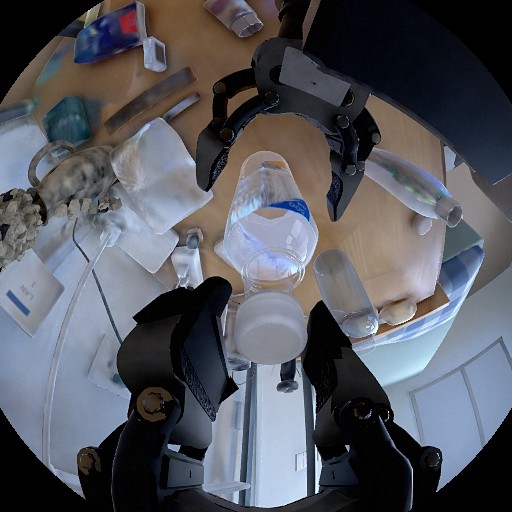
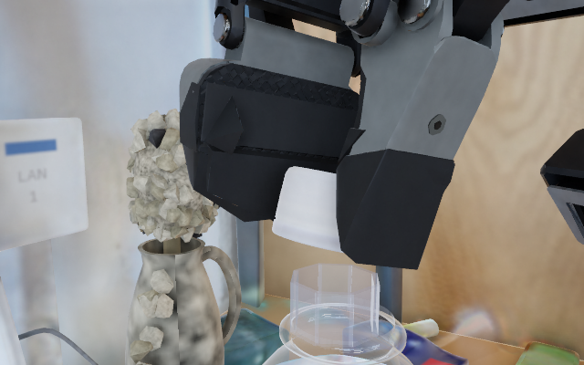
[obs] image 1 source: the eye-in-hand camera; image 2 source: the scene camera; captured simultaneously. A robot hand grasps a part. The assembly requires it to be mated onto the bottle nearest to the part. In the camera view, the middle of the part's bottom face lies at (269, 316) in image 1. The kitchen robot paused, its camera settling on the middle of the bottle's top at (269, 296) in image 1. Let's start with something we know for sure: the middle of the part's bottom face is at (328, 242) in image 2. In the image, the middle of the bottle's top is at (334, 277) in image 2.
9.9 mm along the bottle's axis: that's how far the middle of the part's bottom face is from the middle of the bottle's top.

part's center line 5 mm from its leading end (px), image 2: (332, 223)

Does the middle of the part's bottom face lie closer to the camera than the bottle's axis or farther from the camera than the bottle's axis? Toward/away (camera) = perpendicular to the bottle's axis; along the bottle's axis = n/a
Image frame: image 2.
closer

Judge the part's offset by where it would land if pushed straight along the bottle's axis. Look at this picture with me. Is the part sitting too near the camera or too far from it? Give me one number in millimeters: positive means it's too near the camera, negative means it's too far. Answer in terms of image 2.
+1.6 mm

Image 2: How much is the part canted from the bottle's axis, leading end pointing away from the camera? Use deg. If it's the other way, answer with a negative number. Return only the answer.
-10

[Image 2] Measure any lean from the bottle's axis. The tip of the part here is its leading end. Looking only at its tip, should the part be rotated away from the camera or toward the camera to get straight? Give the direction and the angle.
Away from the camera, 10°

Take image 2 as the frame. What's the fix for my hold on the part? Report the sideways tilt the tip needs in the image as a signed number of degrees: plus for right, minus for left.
11°

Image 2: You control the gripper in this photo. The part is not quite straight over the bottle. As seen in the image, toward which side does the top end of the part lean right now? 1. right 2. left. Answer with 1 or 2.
1
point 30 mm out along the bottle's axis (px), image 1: (271, 354)
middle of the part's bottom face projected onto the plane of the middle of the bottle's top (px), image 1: (269, 299)
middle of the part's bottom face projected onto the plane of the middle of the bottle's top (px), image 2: (327, 279)
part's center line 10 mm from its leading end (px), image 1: (270, 332)
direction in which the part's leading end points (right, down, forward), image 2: [-0.21, 0.98, 0.01]
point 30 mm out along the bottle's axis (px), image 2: (337, 165)

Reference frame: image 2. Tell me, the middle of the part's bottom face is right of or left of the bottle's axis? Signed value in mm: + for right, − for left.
-1.9

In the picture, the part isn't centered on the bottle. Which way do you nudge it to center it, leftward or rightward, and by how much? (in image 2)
Rightward, 1.9 mm
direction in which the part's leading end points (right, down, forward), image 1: [0.04, -0.40, 0.91]

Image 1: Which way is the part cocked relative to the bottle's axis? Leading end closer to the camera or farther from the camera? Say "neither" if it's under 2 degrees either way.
farther

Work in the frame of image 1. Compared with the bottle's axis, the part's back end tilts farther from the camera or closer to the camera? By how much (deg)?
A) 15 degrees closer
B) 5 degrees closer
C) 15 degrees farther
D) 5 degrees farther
A

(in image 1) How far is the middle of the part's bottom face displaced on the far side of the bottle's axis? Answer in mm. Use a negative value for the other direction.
2.5

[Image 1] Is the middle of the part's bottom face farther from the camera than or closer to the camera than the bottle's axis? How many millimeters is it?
2.5 mm farther
